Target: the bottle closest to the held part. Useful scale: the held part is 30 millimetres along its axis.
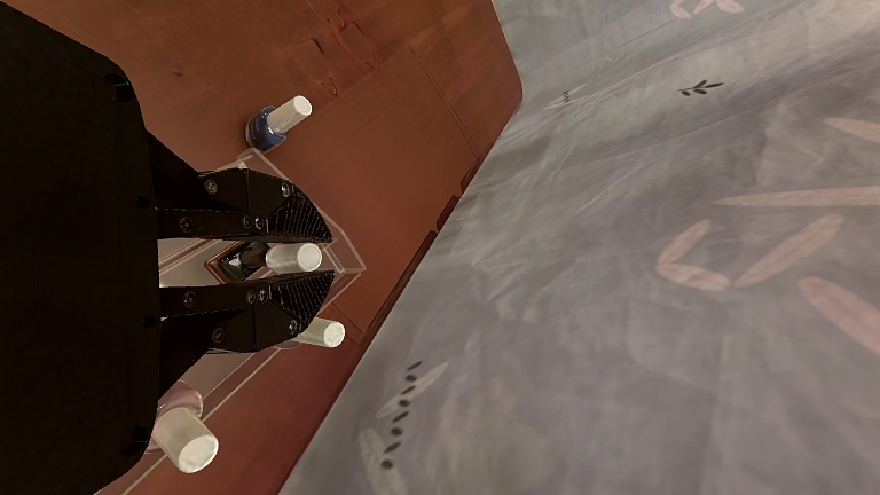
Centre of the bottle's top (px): [268, 257]
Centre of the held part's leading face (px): [279, 259]
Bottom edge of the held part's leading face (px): [280, 272]
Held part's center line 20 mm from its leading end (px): [299, 257]
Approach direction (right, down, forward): [-0.77, 0.06, 0.63]
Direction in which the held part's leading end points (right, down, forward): [-0.83, 0.06, 0.56]
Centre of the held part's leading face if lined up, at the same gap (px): [285, 255]
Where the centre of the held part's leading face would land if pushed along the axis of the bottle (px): [263, 260]
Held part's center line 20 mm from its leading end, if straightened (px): [296, 257]

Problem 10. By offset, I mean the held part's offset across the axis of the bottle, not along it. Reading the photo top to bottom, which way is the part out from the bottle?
Toward the bottom

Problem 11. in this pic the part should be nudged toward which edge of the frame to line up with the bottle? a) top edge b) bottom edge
a

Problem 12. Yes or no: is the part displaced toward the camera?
Yes

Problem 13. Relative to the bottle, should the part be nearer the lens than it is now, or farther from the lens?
Farther

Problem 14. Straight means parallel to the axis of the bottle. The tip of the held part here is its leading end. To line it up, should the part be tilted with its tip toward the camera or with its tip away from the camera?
Tilt it 5° with its tip away from the camera.

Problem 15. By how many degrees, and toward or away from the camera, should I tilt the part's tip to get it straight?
5 degrees, away from the camera.
